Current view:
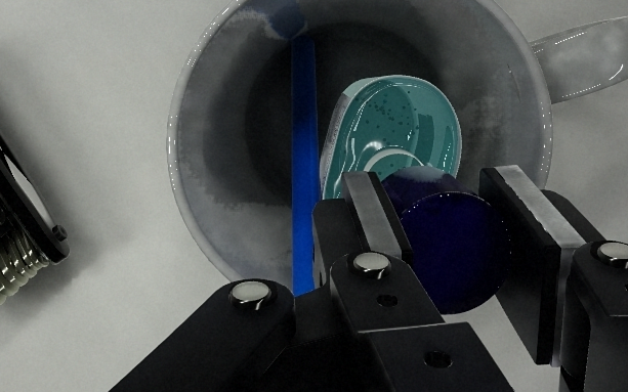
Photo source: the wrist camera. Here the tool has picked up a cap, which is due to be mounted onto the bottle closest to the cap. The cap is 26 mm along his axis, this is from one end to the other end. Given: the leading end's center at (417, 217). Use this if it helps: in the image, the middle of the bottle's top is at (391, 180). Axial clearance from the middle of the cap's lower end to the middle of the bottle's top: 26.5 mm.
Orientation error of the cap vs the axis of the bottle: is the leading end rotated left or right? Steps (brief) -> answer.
Leading end at (417, 217)
20 mm back along its center line: (441, 245)
If it were straight, that would be at (430, 235)
The difference has a component of 11.0 px right
At about 5.49 px/mm, that's 11.0 / 5.49 = 2.0 mm
Its tail end leans asin(2.0 / 20) = 6° that way, so its leading end points left
So: left

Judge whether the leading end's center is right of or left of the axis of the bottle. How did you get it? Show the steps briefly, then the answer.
Leading end at (417, 217), bottle at (391, 180)
Gap along the axis ≈ 26.5 mm
Pushed straight on, it lands at (404, 199)
Its miss has a component of 13.3 px right
Scale that way ≈ 4.2 px/mm
Offset = 13.3 / 4.2 = 3.2 mm
So: right

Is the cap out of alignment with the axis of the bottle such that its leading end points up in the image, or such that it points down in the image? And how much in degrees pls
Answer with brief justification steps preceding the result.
Leading end at (417, 217)
20 mm back along its center line: (441, 245)
If it were straight, that would be at (430, 235)
The difference has a component of 10.0 px down in the image
At about 5.3 px/mm, that's 10.0 / 5.3 = 1.9 mm
Its tail end leans asin(1.9 / 20) = 5° that way, so its leading end points up in the image
So: up, 5 degrees

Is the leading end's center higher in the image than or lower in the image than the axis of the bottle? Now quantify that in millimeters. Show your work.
Leading end at (417, 217), bottle at (391, 180)
Gap along the axis ≈ 26.5 mm
Pushed straight on, it lands at (404, 199)
Its miss has a component of 18.5 px down in the image
Scale that way ≈ 4.1 px/mm
Offset = 18.5 / 4.1 = 4.5 mm
So: lower, 4.5 mm
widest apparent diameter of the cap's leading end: 108 px
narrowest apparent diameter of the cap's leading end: 101 px
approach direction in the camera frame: [0.10, -0.11, 0.99]
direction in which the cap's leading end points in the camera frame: [0.00, -0.21, 0.98]
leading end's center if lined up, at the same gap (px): (402, 196)
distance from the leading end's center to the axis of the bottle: 5.5 mm
